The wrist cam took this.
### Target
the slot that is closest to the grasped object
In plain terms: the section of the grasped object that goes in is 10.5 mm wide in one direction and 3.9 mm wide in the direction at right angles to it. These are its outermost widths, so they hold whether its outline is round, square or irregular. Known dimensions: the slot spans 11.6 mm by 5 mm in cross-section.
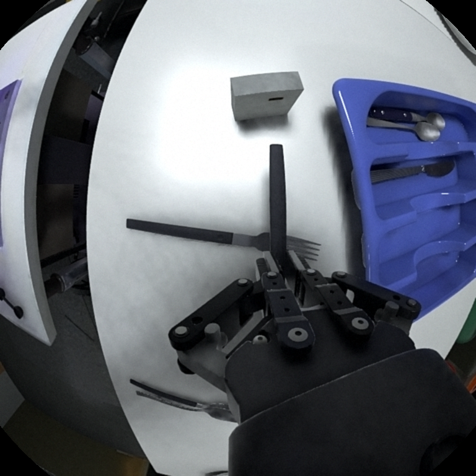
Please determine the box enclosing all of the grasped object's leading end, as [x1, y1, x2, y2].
[269, 143, 282, 144]
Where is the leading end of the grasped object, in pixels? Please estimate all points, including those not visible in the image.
(276, 144)
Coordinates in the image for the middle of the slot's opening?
(275, 98)
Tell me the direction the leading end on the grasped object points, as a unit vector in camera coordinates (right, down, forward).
[-0.04, -0.96, -0.27]
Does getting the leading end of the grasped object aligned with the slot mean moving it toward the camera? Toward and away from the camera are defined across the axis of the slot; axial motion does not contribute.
No
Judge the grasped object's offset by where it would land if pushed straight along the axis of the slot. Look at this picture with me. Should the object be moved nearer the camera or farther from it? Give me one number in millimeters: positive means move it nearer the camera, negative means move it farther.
-8.0 mm
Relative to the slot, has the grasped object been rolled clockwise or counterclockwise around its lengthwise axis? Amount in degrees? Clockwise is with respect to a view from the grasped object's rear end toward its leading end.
Unclear from this view: somewhere between 5° clockwise and 28° counterclockwise. I'd look again from closer, or from another side.
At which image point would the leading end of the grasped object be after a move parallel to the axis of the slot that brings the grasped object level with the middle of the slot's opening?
(264, 97)
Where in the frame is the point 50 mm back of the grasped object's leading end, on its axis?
(277, 210)
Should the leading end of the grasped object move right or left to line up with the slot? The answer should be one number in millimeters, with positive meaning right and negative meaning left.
8.6
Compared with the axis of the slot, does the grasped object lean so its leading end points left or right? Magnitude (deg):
Right, 10°
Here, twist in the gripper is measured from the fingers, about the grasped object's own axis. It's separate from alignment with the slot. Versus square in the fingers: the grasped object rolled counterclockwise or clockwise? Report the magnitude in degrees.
Unclear from this view: probably between 21° clockwise and 13° counterclockwise. I'd look again from closer, or from another side.
